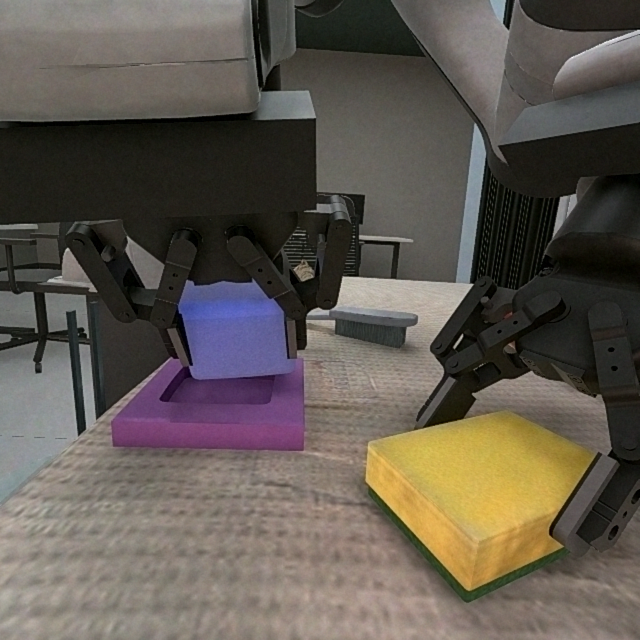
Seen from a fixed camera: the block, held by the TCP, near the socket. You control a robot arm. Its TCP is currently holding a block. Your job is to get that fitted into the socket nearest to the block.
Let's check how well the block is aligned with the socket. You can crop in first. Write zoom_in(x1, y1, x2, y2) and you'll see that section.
zoom_in(110, 210, 370, 470)
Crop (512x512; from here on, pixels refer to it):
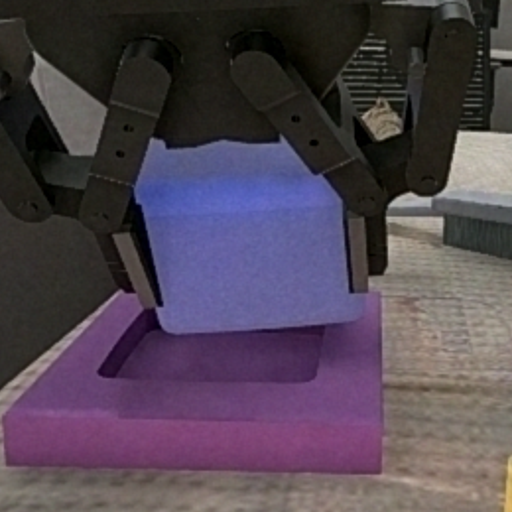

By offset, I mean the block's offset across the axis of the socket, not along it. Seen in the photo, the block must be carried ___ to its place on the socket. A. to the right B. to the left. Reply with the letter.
B

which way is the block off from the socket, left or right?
right

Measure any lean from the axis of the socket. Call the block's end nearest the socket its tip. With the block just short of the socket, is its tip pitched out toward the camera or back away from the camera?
Back away from the camera

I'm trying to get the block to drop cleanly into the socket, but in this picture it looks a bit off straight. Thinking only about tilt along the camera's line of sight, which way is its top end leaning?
Toward the camera

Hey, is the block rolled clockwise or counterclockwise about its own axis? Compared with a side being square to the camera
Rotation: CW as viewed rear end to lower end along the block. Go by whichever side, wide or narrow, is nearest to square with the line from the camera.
Clockwise

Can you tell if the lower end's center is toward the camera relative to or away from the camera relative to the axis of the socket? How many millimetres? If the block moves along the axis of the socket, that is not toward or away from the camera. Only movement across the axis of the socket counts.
Away, 10 mm

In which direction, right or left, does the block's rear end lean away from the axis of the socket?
Left

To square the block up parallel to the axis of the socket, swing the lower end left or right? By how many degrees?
Left, 7 degrees

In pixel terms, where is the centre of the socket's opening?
[222, 338]

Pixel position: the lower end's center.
[270, 281]

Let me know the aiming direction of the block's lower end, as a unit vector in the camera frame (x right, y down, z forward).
[0.03, 0.90, 0.43]

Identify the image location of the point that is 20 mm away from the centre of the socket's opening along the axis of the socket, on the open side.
[222, 286]

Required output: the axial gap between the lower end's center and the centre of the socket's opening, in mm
18 mm

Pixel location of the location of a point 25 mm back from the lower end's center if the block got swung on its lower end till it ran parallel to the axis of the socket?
[271, 217]

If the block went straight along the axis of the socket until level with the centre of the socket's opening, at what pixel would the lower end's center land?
[270, 326]

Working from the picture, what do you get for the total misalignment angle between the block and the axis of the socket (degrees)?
13 degrees
